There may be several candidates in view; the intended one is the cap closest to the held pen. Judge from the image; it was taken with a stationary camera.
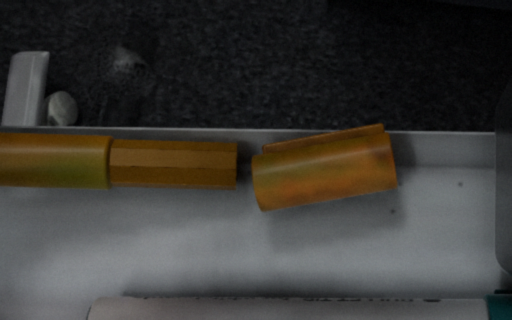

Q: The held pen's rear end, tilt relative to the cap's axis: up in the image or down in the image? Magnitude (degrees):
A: 11° up
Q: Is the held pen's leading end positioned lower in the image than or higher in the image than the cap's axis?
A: Higher
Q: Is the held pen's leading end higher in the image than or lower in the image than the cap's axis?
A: Higher
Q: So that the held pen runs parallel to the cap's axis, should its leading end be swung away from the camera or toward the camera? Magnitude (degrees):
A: 10° toward
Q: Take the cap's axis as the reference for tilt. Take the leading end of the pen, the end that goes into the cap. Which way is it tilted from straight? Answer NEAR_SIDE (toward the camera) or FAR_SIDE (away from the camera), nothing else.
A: FAR_SIDE
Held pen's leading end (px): (236, 166)
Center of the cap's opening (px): (257, 184)
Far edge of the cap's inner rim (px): (261, 182)
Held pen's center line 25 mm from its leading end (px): (150, 164)
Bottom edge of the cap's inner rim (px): (262, 210)
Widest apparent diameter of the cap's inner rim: 52 px
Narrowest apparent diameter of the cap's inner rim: 9 px
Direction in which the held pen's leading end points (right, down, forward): [1.00, 0.03, 0.00]
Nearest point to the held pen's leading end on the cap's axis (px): (237, 187)
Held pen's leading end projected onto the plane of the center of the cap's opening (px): (256, 163)
